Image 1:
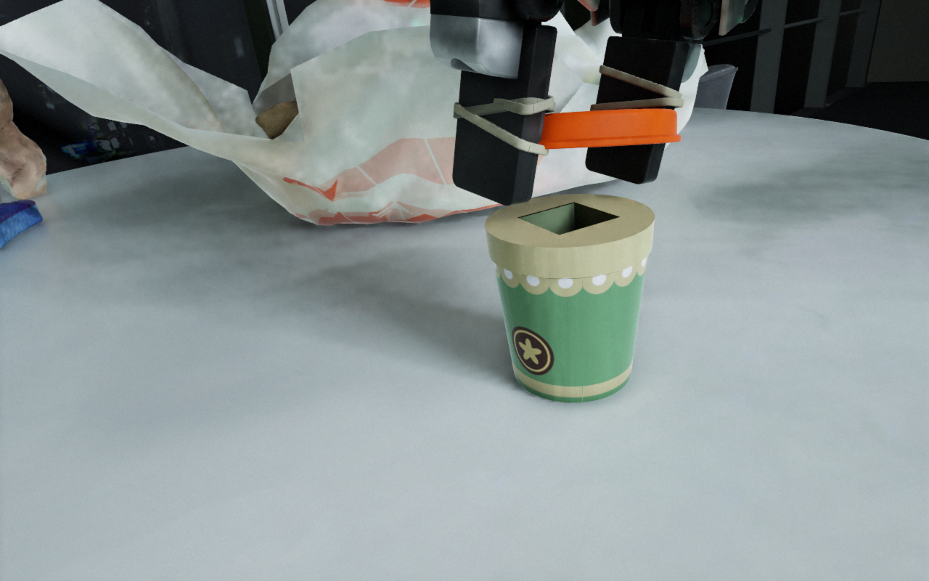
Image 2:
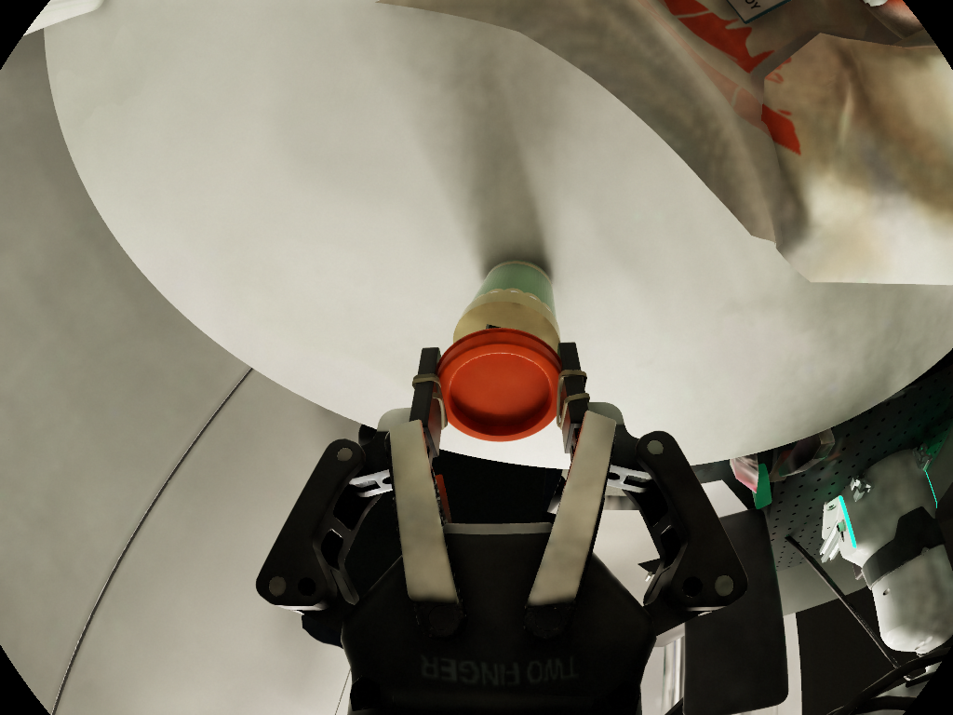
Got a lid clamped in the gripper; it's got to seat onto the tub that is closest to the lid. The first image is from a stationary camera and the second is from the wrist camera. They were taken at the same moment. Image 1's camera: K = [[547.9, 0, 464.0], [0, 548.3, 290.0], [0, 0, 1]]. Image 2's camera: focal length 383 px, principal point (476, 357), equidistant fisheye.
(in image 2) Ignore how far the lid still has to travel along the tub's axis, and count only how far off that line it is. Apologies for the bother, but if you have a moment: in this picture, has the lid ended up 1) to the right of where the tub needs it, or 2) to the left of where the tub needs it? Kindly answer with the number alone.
1
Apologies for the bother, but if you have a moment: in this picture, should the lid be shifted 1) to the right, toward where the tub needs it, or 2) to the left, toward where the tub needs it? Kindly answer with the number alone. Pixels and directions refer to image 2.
2
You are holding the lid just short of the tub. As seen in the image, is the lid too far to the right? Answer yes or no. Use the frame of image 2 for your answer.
Yes
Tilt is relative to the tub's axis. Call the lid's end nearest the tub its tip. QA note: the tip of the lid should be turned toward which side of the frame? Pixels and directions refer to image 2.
Right
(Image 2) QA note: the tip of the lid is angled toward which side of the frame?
Left
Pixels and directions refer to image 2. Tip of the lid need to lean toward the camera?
Yes
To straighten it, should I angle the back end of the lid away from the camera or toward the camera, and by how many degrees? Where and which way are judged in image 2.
Away from the camera, 7.4 degrees
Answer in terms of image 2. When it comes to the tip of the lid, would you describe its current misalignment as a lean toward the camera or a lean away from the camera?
Away
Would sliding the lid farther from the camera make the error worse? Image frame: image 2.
Yes
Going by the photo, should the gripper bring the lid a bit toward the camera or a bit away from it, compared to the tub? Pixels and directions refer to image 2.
A bit toward the camera, 3 mm.
